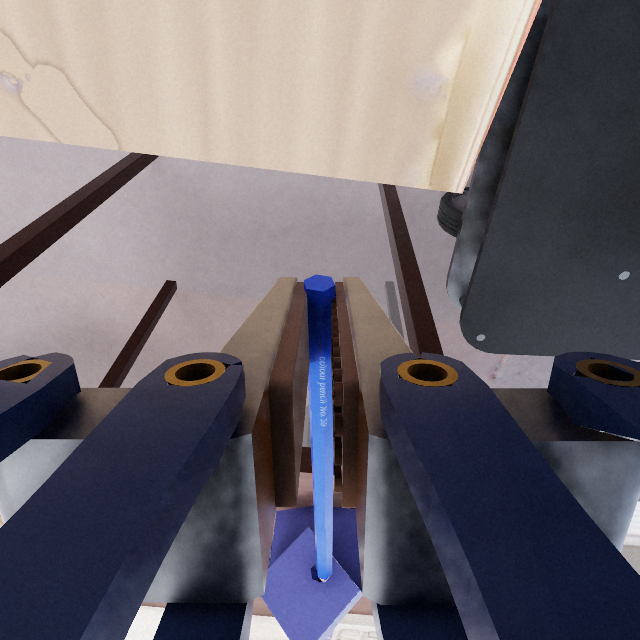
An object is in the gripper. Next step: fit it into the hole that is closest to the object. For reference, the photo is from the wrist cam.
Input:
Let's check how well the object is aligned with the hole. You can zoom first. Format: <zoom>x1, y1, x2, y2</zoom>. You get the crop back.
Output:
<zoom>260, 540, 360, 640</zoom>
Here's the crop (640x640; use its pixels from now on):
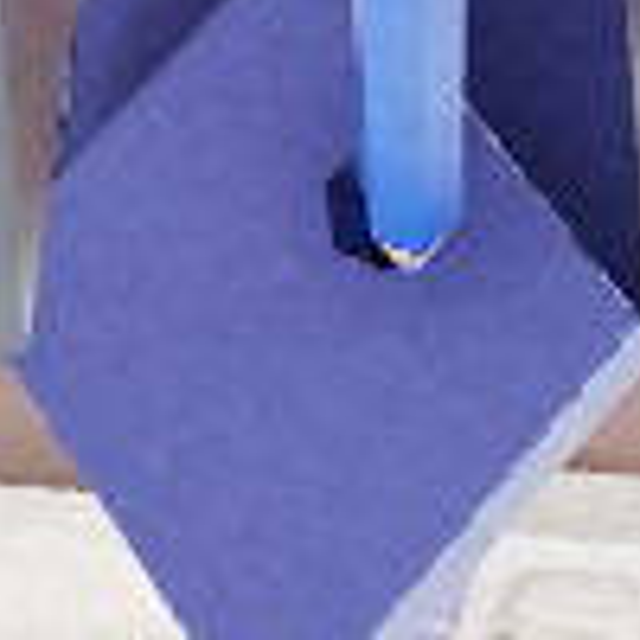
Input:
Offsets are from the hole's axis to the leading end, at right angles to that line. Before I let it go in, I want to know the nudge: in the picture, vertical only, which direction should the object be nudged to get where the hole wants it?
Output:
Up
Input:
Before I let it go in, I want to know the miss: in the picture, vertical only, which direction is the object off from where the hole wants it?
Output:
Down
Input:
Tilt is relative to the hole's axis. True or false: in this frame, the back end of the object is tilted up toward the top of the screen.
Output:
True
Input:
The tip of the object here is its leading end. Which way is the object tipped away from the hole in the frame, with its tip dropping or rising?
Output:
dropping
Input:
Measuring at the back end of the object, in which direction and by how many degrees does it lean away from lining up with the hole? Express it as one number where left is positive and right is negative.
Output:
-8°
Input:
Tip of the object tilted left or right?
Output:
Left
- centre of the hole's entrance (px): (376, 205)
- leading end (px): (412, 267)
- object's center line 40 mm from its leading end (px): (408, 18)
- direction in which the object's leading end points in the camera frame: [0.01, 0.80, 0.60]
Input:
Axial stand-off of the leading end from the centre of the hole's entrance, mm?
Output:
Can't tell exactly from nearly end-on: probably 0 to 18 mm. A look from the side would settle it.
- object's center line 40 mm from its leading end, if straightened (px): (321, 208)
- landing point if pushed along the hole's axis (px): (414, 269)
